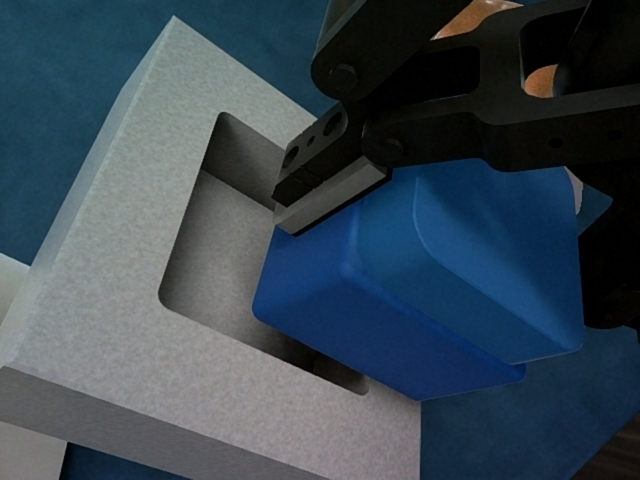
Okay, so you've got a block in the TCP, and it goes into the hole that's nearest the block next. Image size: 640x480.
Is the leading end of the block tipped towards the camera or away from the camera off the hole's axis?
away

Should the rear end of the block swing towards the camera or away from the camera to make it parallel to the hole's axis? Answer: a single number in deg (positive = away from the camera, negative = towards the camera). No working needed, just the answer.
3.3

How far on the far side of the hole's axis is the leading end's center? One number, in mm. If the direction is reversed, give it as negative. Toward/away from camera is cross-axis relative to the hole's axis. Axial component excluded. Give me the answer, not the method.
18.5

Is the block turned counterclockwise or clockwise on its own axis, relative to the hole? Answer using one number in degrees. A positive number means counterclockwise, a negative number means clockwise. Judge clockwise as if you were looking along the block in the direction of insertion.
-1.7

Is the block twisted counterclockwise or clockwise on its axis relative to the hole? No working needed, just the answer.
clockwise

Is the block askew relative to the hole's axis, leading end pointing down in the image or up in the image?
up

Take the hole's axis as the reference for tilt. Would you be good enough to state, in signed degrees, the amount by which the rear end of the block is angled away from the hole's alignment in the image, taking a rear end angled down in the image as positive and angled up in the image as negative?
+2.4°
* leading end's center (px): (360, 267)
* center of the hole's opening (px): (292, 249)
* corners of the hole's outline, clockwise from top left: (220, 107), (382, 214), (368, 399), (154, 302)
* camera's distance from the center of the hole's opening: 16.7 cm
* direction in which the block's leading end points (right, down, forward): [-0.62, 0.34, 0.71]
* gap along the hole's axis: 3.5 mm
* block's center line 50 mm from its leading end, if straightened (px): (494, 195)
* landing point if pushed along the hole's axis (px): (352, 271)
